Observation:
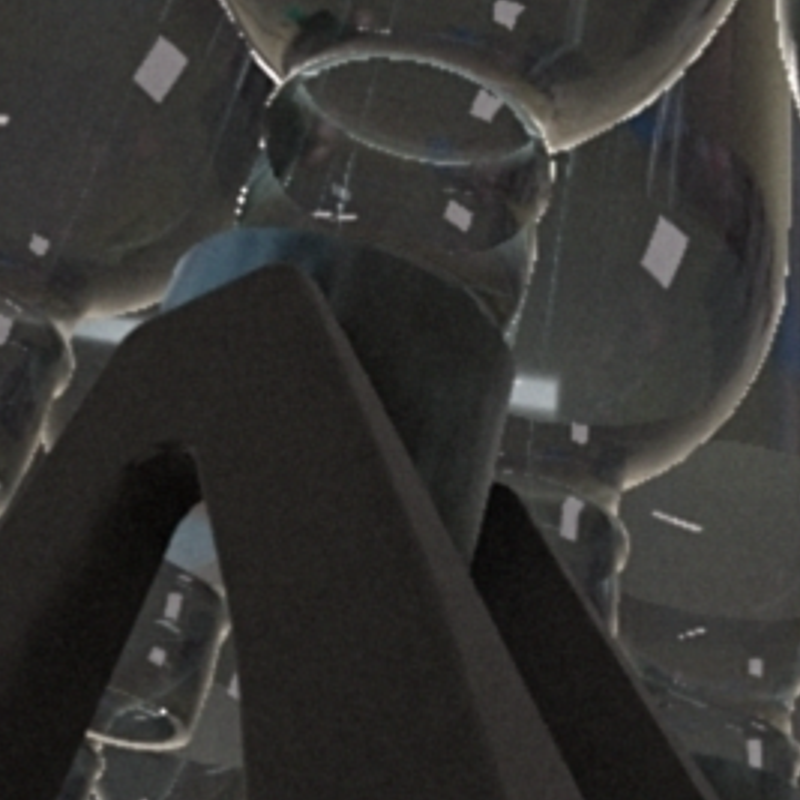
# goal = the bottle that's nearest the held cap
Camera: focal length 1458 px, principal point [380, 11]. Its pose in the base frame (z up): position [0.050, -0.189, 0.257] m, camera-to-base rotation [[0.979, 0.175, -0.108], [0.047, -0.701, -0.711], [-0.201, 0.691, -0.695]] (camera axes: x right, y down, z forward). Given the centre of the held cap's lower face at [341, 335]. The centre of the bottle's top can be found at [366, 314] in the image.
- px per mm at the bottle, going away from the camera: 6.7

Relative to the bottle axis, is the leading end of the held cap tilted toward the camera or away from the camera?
toward
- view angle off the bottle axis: 57 degrees

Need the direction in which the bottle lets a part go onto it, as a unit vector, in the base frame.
[0.00, 0.00, -1.00]

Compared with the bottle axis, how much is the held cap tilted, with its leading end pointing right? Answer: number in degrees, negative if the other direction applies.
+4

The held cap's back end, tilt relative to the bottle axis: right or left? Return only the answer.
left
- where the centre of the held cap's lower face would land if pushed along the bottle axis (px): [352, 293]

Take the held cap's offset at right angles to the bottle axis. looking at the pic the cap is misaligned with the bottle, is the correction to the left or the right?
to the right

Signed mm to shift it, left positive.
-2 mm
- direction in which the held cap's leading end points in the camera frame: [0.27, -0.72, 0.64]
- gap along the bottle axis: 4 mm

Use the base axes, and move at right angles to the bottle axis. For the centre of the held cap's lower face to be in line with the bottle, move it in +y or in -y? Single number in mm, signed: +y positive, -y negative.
-3

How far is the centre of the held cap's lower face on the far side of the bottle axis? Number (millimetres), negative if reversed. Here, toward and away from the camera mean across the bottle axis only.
-2

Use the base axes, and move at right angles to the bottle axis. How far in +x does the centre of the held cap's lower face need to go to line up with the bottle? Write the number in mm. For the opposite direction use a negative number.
+1
